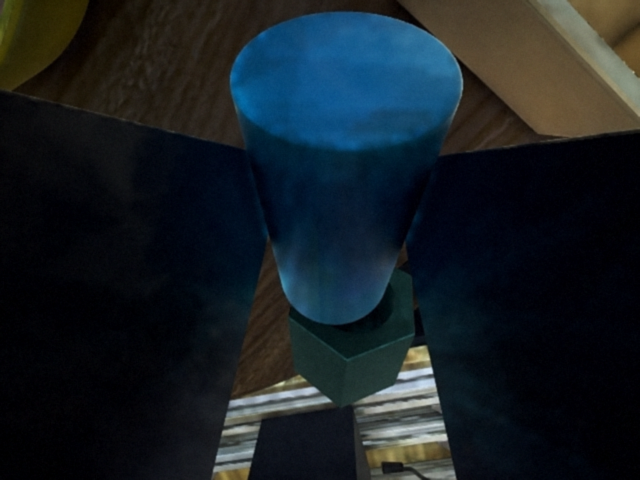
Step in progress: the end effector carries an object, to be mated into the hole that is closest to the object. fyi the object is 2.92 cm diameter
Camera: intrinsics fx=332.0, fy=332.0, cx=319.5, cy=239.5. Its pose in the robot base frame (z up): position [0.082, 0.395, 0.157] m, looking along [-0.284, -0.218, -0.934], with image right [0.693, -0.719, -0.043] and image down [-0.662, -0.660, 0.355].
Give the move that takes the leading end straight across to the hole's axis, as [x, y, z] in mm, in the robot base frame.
[9.2, -2.0, -11.7]
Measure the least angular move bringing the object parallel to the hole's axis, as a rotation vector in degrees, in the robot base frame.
[-9, 9, 0]
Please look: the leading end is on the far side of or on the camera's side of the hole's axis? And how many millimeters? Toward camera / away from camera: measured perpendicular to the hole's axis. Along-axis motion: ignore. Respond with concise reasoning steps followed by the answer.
Leading end at [333, 273], hole at [353, 295]
Gap along the axis ≈ 27.9 mm
Pushed straight in, it lands at [331, 325]
Its miss has a component of 32.8 px towards the camera
Scale that way ≈ 2.44 px/mm
Offset = 32.8 / 2.44 = 13.4 mm
So: 13.4 mm to the camera's side
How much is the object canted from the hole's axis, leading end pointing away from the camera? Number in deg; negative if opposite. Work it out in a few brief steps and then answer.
If it were straight, the object would be seen about 39° from end-on
It's seen about 26° from end-on
Its tail end leans 39 - 26 = 13° towards the camera, so its leading end points away from the camera
So: 13
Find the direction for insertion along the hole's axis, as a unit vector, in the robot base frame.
[-0.67, -0.61, -0.42]
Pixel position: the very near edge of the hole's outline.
[350, 332]
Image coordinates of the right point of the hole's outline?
[395, 299]
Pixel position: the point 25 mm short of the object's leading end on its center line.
[336, 223]
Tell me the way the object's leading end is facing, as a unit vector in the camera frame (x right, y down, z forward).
[0.01, 0.52, 0.85]
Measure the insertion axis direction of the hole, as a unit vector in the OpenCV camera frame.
[0.00, 0.70, 0.71]
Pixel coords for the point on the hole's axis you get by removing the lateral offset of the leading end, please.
[359, 241]
